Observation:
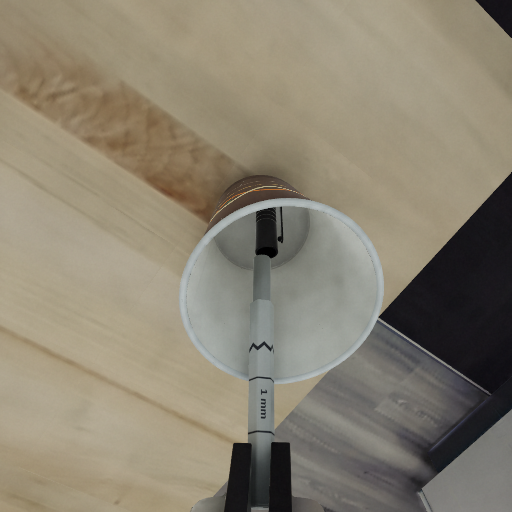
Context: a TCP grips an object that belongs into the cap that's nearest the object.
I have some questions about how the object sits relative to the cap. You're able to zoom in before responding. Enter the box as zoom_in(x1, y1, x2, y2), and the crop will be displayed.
zoom_in(220, 210, 320, 310)
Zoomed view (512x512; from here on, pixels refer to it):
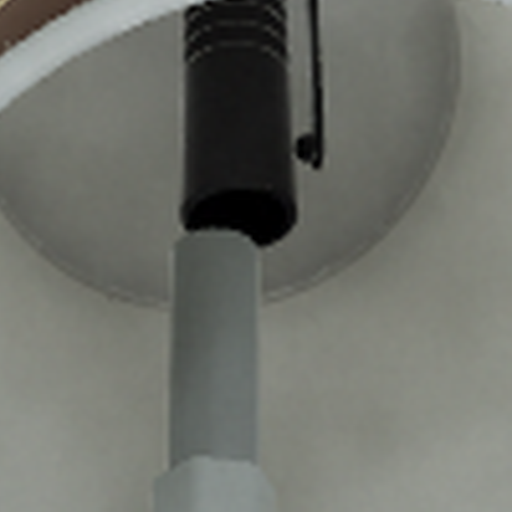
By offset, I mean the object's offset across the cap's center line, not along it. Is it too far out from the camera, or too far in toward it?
Too far in toward the camera, 3.1 mm.
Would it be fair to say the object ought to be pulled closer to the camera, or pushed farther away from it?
pushed
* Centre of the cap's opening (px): [238, 218]
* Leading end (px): [214, 253]
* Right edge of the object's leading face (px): [259, 253]
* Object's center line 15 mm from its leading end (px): [214, 379]
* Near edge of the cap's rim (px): [238, 188]
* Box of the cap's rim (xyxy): [190, 189, 287, 246]
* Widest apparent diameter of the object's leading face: 88 px
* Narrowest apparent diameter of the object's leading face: 50 px
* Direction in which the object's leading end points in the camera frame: [0.01, -0.82, 0.58]
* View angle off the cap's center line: 54.4°
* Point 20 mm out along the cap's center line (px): [241, 381]
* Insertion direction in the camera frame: [0.00, -0.82, 0.58]
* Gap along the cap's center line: 6.6 mm
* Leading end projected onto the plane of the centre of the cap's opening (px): [214, 201]
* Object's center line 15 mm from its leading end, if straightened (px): [216, 379]
